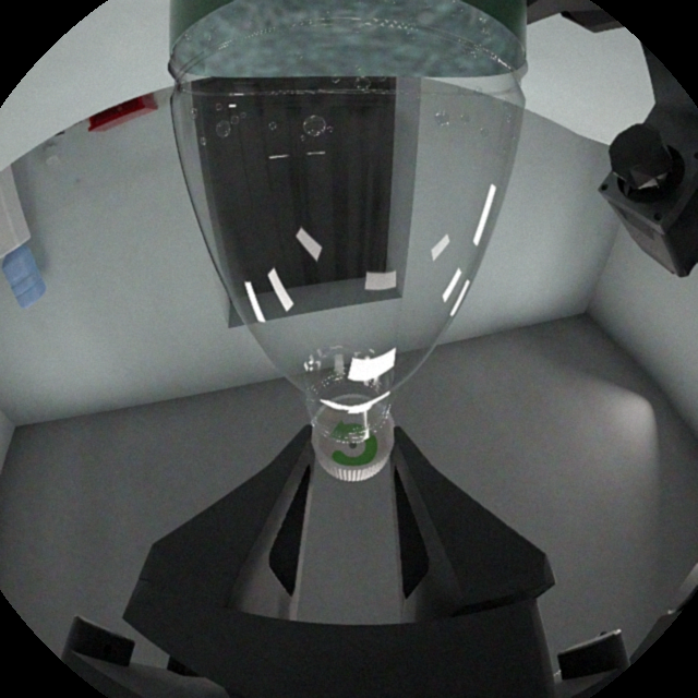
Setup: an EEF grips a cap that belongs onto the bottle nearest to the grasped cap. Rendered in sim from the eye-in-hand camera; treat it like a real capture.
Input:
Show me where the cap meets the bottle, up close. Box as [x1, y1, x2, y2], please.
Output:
[280, 340, 420, 480]
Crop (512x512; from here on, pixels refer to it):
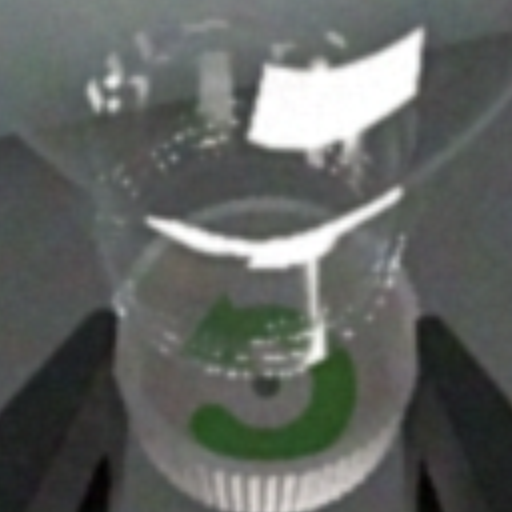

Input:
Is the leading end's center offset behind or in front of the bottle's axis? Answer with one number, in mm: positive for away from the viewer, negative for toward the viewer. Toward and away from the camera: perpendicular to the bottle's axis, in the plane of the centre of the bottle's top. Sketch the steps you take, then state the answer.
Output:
Leading end at (266, 329), bottle at (247, 258)
Gap along the axis ≈ 4.7 mm
Pushed straight on, it lands at (266, 304)
Its miss has a component of 45.8 px toward the viewer
Scale that way ≈ 8.42 px/mm
Offset = 45.8 / 8.42 = 5.4 mm
So: -5.4

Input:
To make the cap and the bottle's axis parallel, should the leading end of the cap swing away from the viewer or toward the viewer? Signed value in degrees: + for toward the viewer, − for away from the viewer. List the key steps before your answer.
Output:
Leading end at (266, 329)
10 mm back along its center line: (266, 367)
If it were straight, that would be at (265, 377)
The difference has a component of 9.1 px away from the viewer
At about 8.01 px/mm, that's 9.1 / 8.01 = 1.1 mm
Its rear end leans asin(1.1 / 10) = 6° that way, so its leading end points toward the viewer
So: -6

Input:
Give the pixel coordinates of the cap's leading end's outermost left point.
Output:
(108, 326)

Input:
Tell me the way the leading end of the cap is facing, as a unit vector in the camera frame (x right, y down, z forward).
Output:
[-0.01, -0.65, -0.76]
